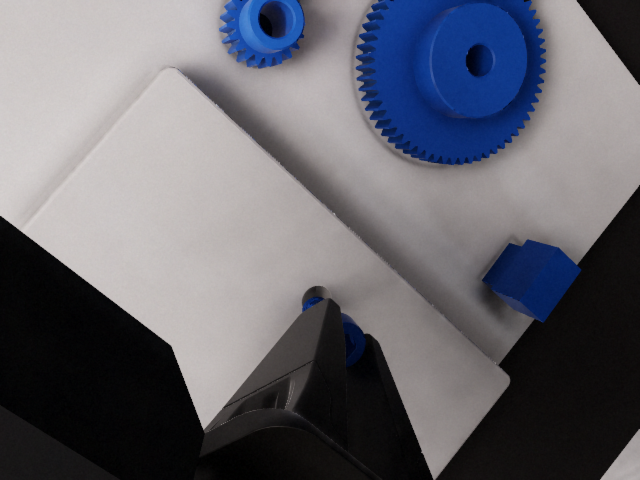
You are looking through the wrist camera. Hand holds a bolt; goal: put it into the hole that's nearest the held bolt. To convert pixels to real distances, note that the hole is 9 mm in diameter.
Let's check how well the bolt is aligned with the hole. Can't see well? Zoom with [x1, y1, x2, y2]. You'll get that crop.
[280, 250, 380, 350]
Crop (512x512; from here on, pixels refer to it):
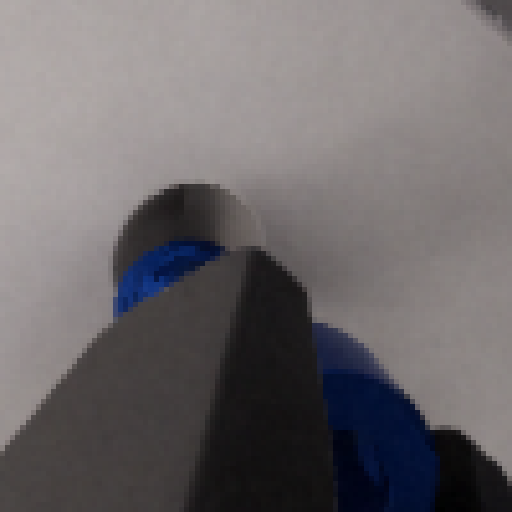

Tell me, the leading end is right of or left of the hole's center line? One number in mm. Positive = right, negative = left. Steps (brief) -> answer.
Leading end at [181, 302], hole at [189, 261]
Gap along the axis ≈ 2.1 mm
Pushed straight in, it lands at [169, 293]
Its miss has a component of 20.5 px left
Scale that way ≈ 16.46 px/mm
Offset = 20.5 / 16.46 = 1.2 mm
Final answer: -1.2

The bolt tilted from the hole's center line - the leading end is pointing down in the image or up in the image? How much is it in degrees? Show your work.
Leading end at [181, 302]
10 mm back along its center line: [226, 363]
If it were straight, that would be at [241, 350]
The difference has a component of 12.2 px down in the image
At about 17.7 px/mm, that's 12.2 / 17.7 = 0.7 mm
Its tail end leans asin(0.7 / 10) = 4° that way, so its leading end points up in the image
Final answer: Up, 4 degrees

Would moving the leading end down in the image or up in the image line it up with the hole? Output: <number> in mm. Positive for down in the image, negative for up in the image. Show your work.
Leading end at [181, 302], hole at [189, 261]
Gap along the axis ≈ 2.1 mm
Pushed straight in, it lands at [169, 293]
Its miss has a component of 29.8 px down in the image
Scale that way ≈ 16.76 px/mm
Offset = 29.8 / 16.76 = 1.8 mm
Final answer: -1.8
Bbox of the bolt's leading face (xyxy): [111, 234, 250, 369]
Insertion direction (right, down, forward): [-0.33, -0.17, 0.93]
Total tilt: 6 degrees
